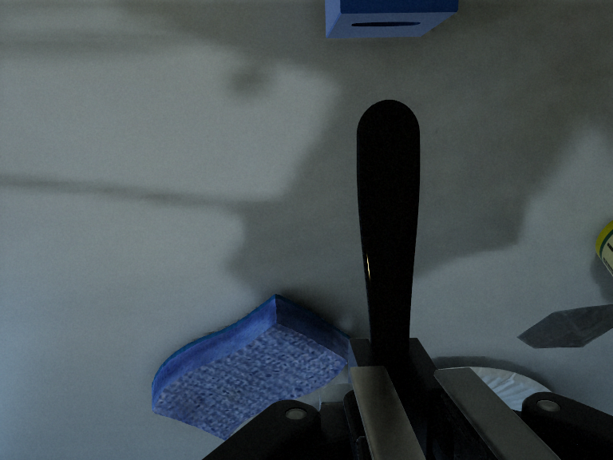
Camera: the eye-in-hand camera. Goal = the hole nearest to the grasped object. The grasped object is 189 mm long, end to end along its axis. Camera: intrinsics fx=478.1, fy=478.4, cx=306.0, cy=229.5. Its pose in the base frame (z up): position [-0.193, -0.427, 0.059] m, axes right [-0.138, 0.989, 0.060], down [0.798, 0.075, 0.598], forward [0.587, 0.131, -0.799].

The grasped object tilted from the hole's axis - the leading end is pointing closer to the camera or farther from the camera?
Farther

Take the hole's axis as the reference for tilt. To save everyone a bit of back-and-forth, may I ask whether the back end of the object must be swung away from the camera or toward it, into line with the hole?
Away

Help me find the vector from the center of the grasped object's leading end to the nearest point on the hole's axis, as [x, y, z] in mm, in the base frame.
[5.0, 2.6, -10.7]

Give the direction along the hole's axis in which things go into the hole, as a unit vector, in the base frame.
[-0.89, -0.13, -0.44]

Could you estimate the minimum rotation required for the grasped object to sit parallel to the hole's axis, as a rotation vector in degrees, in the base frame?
[-1, 2, 1]

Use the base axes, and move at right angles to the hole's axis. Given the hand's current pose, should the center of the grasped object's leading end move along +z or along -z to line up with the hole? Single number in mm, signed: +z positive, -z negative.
-11

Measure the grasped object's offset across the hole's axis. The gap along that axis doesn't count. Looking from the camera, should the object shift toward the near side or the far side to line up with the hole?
Far side

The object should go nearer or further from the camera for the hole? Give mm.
Further, 12 mm.

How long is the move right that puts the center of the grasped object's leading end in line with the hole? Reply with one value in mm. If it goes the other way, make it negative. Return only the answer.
-1

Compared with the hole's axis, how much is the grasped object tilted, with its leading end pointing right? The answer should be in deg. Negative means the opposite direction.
1

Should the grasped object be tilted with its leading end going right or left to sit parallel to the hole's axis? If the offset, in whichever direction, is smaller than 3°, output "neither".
neither

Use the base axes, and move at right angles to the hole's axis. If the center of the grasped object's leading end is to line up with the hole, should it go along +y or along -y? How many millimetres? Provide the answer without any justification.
3 mm +y
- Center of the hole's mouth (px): (385, 24)
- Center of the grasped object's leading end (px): (388, 99)
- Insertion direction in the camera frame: [-0.03, -0.98, -0.18]
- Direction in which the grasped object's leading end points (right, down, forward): [-0.01, -0.99, -0.14]
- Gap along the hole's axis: 24 mm
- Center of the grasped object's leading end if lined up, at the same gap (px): (386, 102)
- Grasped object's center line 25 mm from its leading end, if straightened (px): (388, 183)
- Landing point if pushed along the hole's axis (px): (388, 14)
